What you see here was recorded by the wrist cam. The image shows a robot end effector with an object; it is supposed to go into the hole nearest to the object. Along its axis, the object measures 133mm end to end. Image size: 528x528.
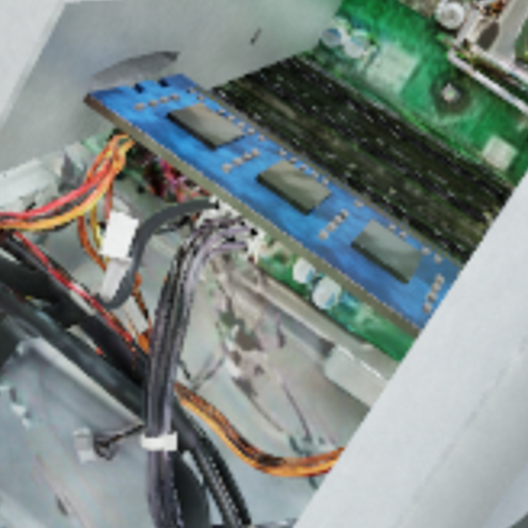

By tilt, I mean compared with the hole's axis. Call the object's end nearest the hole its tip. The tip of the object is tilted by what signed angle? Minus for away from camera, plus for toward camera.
-3.2°
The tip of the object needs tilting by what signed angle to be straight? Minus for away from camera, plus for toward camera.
+3.2°
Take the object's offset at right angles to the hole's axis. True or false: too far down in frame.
True
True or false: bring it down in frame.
False
